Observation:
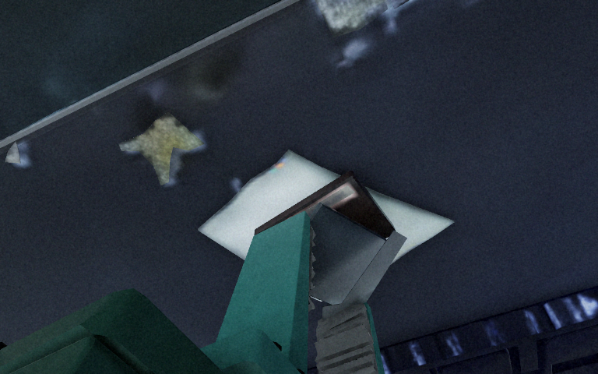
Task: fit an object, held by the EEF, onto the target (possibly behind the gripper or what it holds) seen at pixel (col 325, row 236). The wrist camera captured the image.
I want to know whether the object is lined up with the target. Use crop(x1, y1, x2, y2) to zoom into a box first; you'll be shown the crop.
crop(230, 104, 500, 374)
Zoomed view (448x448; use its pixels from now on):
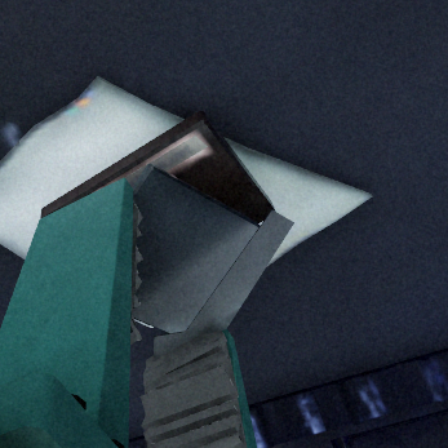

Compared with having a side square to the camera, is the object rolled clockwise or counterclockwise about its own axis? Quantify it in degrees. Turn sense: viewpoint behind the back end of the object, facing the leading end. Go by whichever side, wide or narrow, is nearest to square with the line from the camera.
counterclockwise, 30.1°

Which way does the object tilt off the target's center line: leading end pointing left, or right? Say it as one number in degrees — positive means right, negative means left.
-11.0

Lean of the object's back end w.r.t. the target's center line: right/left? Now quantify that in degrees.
right, 11.0°

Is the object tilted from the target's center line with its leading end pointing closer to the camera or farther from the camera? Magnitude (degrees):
farther, 12.9°

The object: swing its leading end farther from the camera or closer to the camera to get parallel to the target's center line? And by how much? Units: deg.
closer, 12.9°

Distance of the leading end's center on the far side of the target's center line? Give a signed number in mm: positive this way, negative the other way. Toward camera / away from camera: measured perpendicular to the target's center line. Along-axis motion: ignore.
-0.6

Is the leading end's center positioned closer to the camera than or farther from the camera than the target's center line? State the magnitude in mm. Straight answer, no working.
closer, 0.6 mm

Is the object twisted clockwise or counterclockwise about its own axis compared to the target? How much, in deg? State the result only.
counterclockwise, 19.0°

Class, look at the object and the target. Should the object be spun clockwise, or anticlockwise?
clockwise
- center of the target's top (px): [159, 219]
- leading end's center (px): [164, 252]
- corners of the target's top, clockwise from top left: [37, 223], [205, 120], [278, 215], [122, 299]
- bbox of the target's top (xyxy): [37, 120, 278, 299]
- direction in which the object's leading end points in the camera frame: [-0.20, -0.32, 0.93]
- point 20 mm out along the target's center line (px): [168, 273]
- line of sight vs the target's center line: 42.4°
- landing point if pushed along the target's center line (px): [158, 218]
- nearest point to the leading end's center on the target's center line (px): [165, 254]
